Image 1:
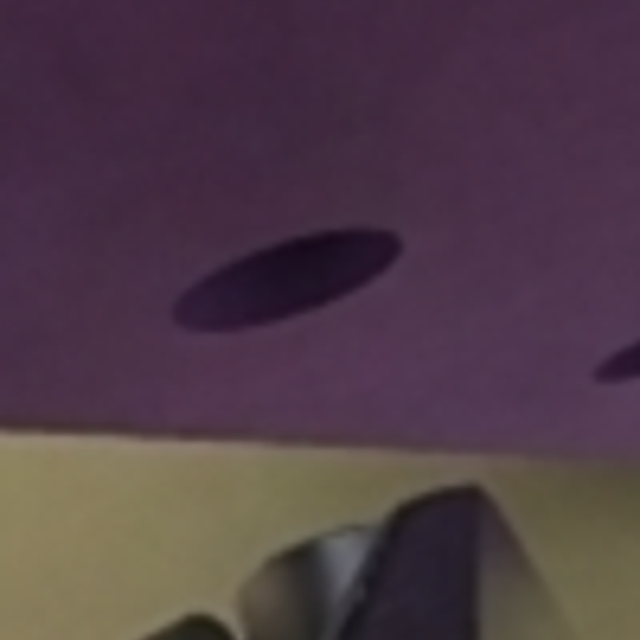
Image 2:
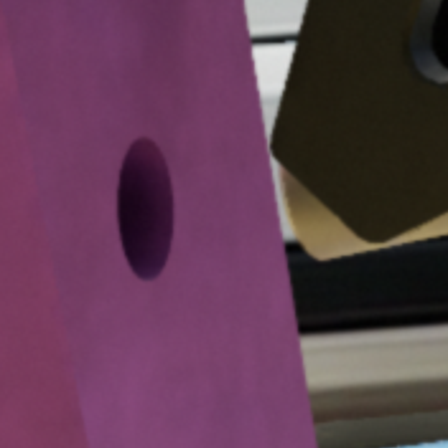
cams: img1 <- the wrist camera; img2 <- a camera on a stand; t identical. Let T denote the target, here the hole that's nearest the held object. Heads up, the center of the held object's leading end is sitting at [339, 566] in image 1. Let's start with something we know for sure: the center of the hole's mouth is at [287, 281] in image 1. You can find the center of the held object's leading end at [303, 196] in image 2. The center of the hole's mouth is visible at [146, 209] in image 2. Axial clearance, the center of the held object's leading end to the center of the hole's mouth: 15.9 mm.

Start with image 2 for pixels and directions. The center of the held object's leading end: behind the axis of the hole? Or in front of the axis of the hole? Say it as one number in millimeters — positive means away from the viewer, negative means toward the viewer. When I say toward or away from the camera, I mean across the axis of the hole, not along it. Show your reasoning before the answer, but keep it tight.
Image 2: leading end at [303, 196], hole at [146, 209]
Image 1: leading end at [339, 566], hole at [287, 281]
Let g be the gap along the axis, d the offset away from image 2's camera, and s the offset downward in image 2
s ≈ -0.7 mm
In image 2 it looks 13.8 mm out along the axis: 0.92 g + 0.39 d = 13.8
In image 1 it looks -2.3 mm across the axis (right is positive): 0.99 d + 0.15 s = -2.3
Solving: g = 15.9 mm, d = -2.2 mm
Answer: -2.2

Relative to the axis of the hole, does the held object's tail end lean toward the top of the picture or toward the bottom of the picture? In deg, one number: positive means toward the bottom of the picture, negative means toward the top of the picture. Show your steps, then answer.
Leading end at [303, 196]
10 mm back along its center line: [409, 172]
If it were straight, that would be at [412, 192]
The difference has a component of 19.8 px toward the top of the picture
At about 11.51 px/mm, that's 19.8 / 11.51 = 1.7 mm
Its tail end leans asin(1.7 / 10) = 10° that way, so its leading end points toward the bottom of the picture
Answer: -10

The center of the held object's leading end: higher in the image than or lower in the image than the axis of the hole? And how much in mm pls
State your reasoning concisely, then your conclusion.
Leading end at [303, 196], hole at [146, 209]
Gap along the axis ≈ 15.9 mm
Pushed straight in, it lands at [136, 201]
Its miss has a component of 7.6 px toward the top of the picture
Scale that way ≈ 10.95 px/mm
Offset = 7.6 / 10.95 = 0.7 mm
Answer: Higher, 0.7 mm
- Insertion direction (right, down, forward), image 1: [-0.34, -0.92, 0.22]
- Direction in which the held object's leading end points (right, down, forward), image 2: [-0.88, 0.18, 0.44]
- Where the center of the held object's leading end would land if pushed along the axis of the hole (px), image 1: [247, 293]

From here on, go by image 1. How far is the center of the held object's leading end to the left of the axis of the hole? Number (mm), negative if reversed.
2.3

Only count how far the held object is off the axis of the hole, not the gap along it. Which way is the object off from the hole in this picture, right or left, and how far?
Left, 2.3 mm

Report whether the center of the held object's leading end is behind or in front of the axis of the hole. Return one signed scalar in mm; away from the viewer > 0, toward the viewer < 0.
-0.3
